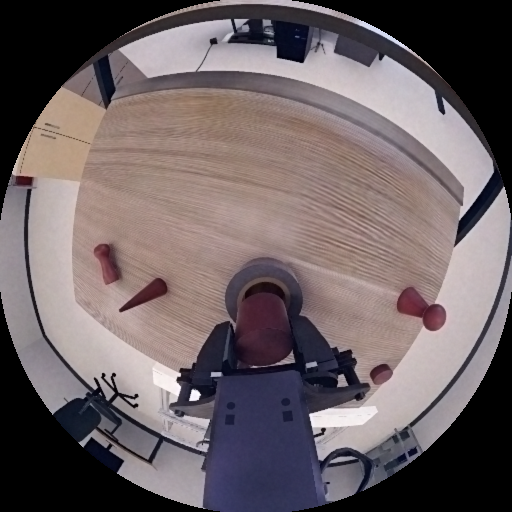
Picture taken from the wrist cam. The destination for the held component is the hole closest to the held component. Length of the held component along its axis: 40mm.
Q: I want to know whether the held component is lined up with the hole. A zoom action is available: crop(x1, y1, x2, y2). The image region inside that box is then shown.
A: crop(180, 260, 290, 370)
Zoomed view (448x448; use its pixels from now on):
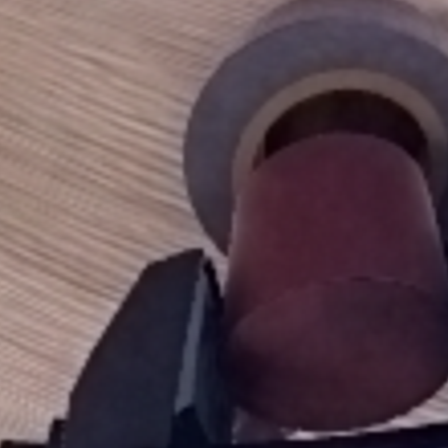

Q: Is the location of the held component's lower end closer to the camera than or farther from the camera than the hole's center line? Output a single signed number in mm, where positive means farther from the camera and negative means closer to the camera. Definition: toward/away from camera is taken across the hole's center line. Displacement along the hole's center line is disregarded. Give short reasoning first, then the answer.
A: Leading end at (330, 214), hole at (339, 174)
Gap along the axis ≈ 15.0 mm
Pushed straight in, it lands at (334, 182)
Its miss has a component of 7.8 px farther from the camera
Scale that way ≈ 4.1 px/mm
Offset = 7.8 / 4.1 = 1.9 mm
Answer: 1.9

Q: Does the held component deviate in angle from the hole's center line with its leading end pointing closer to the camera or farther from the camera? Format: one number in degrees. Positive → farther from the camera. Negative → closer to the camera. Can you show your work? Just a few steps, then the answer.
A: Leading end at (330, 214)
30 mm back along its center line: (336, 321)
If it were straight, that would be at (318, 298)
The difference has a component of 23.1 px farther from the camera
At about 4.79 px/mm, that's 23.1 / 4.79 = 4.8 mm
Its tail end leans asin(4.8 / 30) = 9° that way, so its leading end points closer to the camera
Answer: -9

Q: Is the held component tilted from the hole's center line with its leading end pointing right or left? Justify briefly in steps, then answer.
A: Leading end at (330, 214)
30 mm back along its center line: (336, 321)
If it were straight, that would be at (318, 298)
The difference has a component of 21.6 px right
At about 6.1 px/mm, that's 21.6 / 6.1 = 3.5 mm
Its tail end leans asin(3.5 / 30) = 7° that way, so its leading end points left
Answer: Left
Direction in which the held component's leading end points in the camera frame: [-0.01, -0.34, 0.94]
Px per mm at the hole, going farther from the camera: 4.1
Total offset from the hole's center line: 2.1 mm
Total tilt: 12°
